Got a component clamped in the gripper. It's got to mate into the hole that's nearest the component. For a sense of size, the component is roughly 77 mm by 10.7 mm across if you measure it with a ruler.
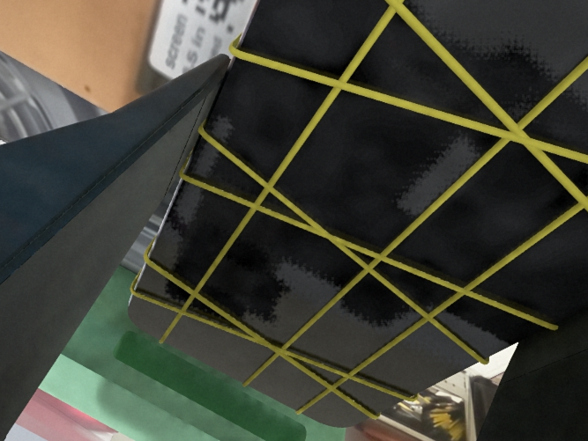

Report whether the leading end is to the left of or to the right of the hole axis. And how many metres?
0.0028 m left

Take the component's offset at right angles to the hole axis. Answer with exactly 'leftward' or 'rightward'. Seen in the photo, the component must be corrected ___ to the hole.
rightward

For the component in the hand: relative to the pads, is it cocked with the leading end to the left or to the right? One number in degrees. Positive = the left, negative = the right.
-0.1

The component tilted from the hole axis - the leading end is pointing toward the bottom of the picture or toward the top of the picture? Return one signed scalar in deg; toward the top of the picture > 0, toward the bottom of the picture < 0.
-0.7

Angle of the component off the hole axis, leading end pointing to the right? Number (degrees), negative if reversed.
-1.4

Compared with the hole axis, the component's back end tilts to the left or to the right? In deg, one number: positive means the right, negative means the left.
1.4

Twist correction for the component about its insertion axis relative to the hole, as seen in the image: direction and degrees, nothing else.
clockwise 1.9°

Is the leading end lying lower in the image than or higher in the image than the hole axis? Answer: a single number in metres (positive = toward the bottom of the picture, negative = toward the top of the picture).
0.0028

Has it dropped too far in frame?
Yes
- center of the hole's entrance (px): [211, 392]
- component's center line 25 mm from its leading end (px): [269, 332]
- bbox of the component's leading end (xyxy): [141, 313, 324, 419]
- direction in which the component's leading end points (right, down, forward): [-0.39, 0.65, 0.65]
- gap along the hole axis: 0.0322 m
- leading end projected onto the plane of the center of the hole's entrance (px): [204, 399]
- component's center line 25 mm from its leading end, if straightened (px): [267, 333]
